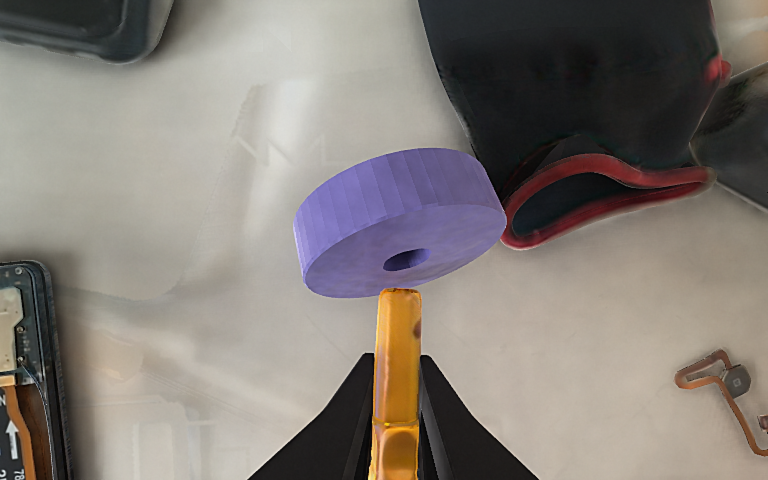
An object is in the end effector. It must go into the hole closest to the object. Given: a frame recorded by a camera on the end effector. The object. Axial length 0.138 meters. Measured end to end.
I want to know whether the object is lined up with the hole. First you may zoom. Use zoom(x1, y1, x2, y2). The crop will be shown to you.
zoom(320, 210, 550, 440)
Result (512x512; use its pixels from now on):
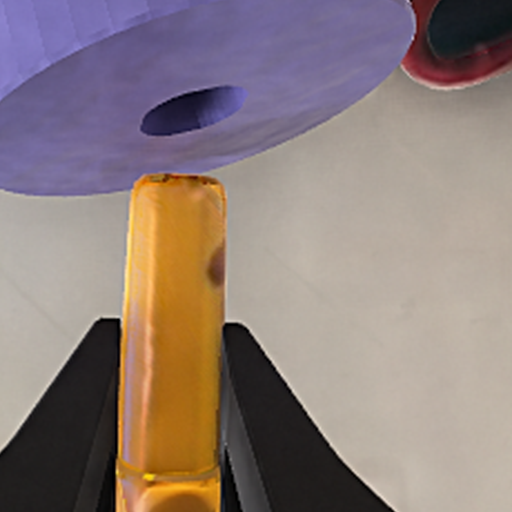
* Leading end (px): (179, 174)
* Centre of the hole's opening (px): (193, 112)
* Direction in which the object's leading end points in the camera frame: [0.05, -0.99, 0.16]
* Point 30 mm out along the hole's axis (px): (276, 368)
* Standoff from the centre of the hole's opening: 3.5 mm
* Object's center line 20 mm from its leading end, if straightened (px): (226, 327)
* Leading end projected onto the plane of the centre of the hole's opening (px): (172, 149)

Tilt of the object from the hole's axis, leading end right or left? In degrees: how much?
20° right

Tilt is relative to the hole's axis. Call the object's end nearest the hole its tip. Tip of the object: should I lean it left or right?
Left.

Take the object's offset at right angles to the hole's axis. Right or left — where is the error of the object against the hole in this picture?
Left

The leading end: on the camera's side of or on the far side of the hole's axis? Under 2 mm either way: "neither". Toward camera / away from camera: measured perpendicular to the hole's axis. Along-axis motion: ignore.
Far side

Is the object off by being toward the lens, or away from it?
Away from the lens, 11.6 mm.

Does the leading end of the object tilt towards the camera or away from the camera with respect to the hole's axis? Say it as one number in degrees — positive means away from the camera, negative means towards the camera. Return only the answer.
-13

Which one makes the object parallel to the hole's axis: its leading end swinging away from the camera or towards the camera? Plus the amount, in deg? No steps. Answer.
13° away
